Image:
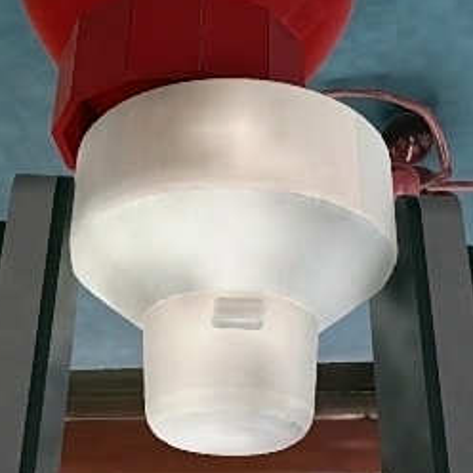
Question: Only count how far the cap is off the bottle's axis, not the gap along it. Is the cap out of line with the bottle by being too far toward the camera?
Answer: Yes
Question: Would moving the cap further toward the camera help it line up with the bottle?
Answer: No
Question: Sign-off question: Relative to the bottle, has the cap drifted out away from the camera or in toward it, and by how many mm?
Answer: In toward the camera, 2.6 mm
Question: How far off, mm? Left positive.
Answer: -7.3 mm
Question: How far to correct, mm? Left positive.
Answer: 7.3 mm
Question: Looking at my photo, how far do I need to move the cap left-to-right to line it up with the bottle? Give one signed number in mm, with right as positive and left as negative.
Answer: -7.3 mm
